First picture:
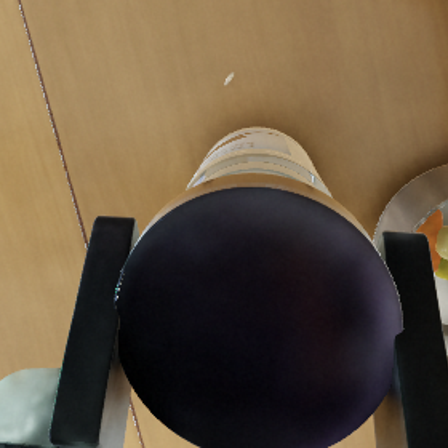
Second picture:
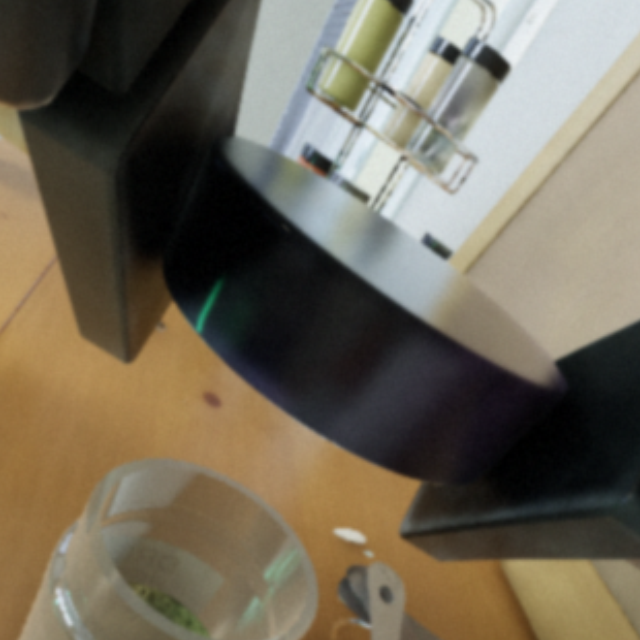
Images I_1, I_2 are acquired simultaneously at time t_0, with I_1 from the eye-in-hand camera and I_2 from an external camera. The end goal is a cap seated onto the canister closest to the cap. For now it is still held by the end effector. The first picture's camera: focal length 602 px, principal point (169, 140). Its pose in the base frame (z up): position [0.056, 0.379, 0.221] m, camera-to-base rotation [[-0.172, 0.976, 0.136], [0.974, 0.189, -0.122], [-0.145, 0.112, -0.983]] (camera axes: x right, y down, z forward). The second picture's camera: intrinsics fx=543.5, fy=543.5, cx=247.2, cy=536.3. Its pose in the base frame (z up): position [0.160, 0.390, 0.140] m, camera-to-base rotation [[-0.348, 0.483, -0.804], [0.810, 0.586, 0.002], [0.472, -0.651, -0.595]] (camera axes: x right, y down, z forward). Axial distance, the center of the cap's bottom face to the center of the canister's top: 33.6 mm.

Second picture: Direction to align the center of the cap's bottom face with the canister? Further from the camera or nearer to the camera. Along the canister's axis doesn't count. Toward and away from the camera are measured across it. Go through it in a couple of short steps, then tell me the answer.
The second picture: leading end at (335, 353), canister at (211, 545)
The first picture: leading end at (253, 299), canister at (256, 252)
Let g be the gap along the axis, d the offset away from the second picture's camera, and s the offset to the right in the second picture
s ≈ -0.6 mm
In the second picture it looks 27.1 mm out along the axis: 0.77 g + 0.64 d = 27.1
In the first picture it looks 7.9 mm out along the axis: 0.29 g - 0.95 d + 0.11 s = 7.9
Solving: g = 33.6 mm, d = 1.9 mm
Answer: nearer
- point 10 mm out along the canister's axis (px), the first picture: (255, 266)
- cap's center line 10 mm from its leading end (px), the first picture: (253, 324)
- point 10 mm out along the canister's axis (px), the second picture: (242, 500)
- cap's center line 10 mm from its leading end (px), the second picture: (389, 274)
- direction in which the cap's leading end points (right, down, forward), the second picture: [-0.47, 0.64, 0.61]
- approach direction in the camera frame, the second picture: [-0.47, 0.65, 0.59]
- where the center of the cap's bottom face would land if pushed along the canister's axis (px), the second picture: (212, 537)
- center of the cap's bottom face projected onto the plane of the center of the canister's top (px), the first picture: (254, 244)
